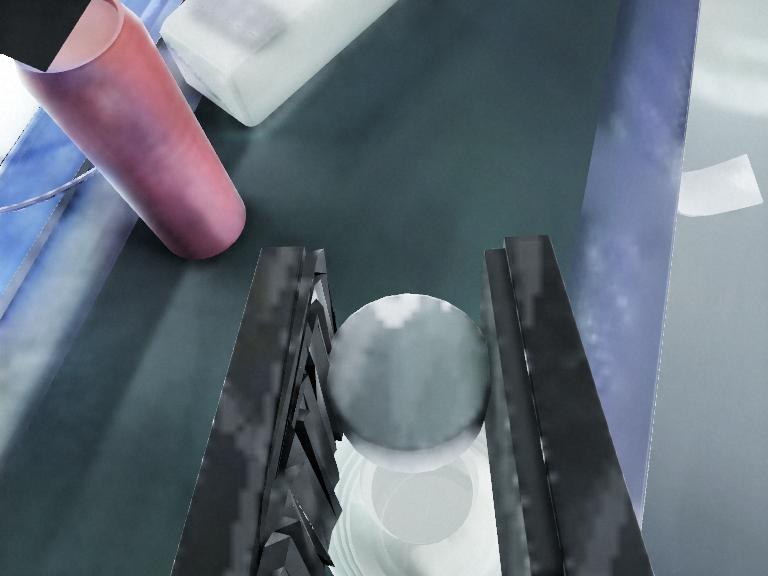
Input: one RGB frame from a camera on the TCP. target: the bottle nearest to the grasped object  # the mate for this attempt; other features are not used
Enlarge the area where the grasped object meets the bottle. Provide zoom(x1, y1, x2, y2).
zoom(210, 226, 560, 576)
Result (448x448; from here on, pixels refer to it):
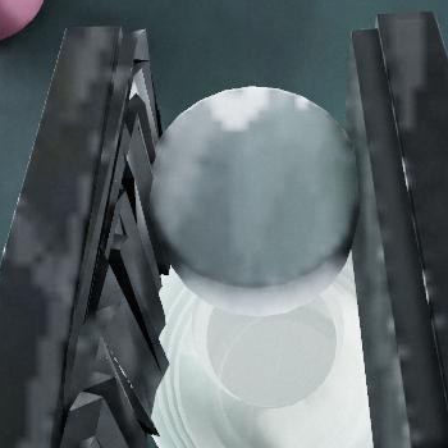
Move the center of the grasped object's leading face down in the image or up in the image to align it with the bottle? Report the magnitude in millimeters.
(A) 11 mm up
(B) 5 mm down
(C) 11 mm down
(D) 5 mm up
C
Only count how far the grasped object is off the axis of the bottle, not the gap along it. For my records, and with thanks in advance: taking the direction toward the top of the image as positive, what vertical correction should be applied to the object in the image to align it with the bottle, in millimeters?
-11 mm
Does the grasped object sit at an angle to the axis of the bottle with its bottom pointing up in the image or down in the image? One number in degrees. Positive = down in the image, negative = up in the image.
7
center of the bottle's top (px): [267, 323]
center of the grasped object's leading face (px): [257, 220]
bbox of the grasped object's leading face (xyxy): [161, 133, 354, 318]
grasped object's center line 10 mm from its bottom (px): [254, 190]
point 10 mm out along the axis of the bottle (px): [265, 314]
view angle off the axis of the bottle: 6°
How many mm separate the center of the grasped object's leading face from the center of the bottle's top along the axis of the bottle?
Unclear when looking along the axis: about 9 to 21 mm. A look from the side would help.
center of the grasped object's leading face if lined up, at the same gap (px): [263, 307]
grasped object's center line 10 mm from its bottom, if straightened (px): [253, 199]
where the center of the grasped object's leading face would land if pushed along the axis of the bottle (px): [262, 246]
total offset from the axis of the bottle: 11 mm
